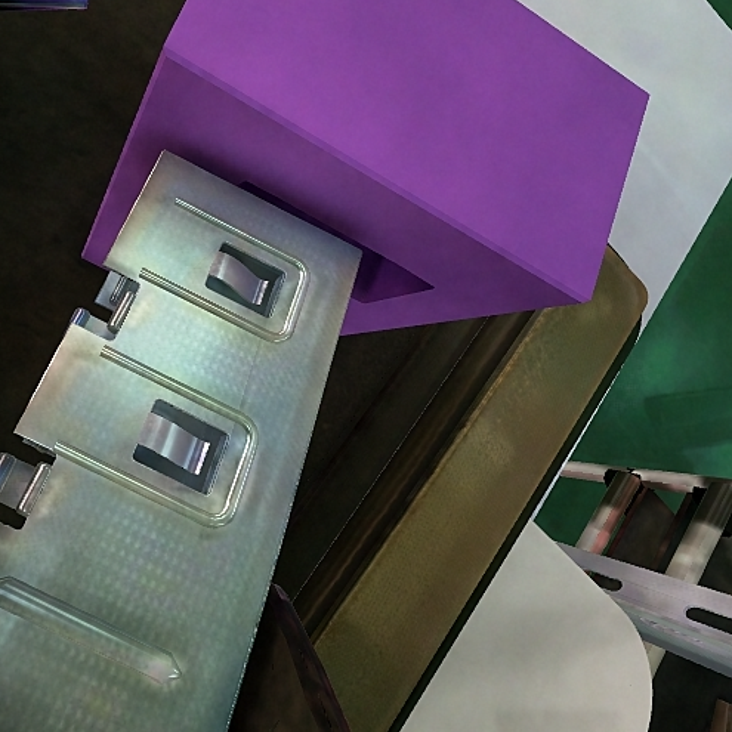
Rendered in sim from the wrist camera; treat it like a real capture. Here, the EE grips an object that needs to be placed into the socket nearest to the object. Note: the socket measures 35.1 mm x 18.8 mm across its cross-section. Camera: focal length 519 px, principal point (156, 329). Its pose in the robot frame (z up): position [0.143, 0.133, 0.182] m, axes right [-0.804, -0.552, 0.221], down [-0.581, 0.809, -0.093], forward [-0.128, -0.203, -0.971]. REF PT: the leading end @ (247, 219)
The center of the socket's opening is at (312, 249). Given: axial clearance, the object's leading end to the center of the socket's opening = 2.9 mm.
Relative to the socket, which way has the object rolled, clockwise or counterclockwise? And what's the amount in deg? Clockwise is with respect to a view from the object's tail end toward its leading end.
7° counterclockwise

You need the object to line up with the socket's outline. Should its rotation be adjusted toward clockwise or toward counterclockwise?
It should be adjusted toward clockwise.

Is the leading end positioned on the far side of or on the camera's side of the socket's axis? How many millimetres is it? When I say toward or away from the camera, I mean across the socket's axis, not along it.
8.3 mm to the camera's side

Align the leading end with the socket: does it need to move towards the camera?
no

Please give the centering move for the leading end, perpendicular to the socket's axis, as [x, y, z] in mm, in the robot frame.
[-13.0, -2.3, -4.4]

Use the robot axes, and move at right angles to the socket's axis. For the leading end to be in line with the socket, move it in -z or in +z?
-z

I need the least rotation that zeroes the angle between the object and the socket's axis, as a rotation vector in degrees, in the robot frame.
[-11, -2, 3]

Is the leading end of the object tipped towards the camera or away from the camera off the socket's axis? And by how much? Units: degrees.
11° away

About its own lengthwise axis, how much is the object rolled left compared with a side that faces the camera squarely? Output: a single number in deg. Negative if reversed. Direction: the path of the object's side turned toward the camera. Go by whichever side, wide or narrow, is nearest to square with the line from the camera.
-8

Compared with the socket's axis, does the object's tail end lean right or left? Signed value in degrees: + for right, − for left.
+1

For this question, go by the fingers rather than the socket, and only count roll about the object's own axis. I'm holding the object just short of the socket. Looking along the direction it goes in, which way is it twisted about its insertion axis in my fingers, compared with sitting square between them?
Counterclockwise

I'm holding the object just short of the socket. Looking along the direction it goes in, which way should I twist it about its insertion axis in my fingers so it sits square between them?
Clockwise

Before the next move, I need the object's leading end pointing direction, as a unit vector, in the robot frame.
[0.12, -0.97, -0.19]

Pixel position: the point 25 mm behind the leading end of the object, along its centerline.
(186, 362)

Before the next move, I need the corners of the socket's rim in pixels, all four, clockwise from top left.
(201, 216), (243, 177), (439, 287), (363, 304)

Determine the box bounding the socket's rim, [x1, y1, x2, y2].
[201, 177, 439, 304]

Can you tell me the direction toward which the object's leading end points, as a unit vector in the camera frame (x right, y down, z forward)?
[0.40, -0.84, 0.37]

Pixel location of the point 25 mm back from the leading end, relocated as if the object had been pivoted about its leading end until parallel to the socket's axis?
(182, 369)

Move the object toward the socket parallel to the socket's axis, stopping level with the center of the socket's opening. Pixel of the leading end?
(254, 203)
